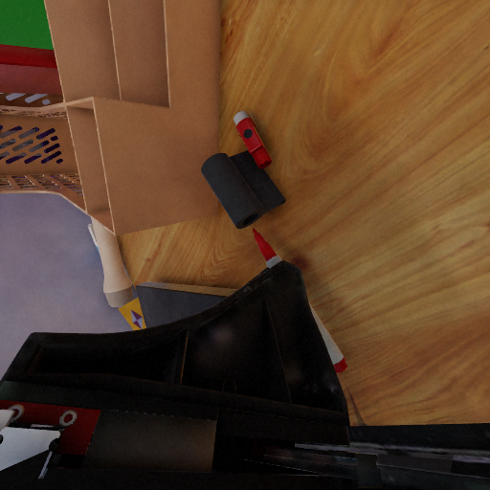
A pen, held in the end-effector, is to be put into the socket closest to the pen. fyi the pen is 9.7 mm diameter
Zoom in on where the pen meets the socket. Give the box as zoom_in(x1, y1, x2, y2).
zoom_in(200, 180, 300, 280)
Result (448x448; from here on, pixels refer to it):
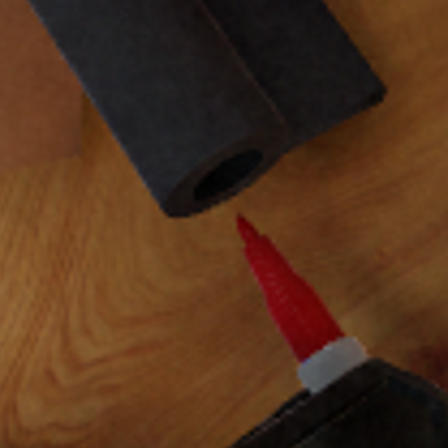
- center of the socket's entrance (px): (227, 174)
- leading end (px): (238, 216)
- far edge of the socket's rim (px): (234, 185)
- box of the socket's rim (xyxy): [192, 149, 262, 199]
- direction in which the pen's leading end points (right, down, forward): [-0.50, -0.82, 0.27]
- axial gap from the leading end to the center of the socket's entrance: 6 mm
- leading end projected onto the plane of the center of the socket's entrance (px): (216, 183)
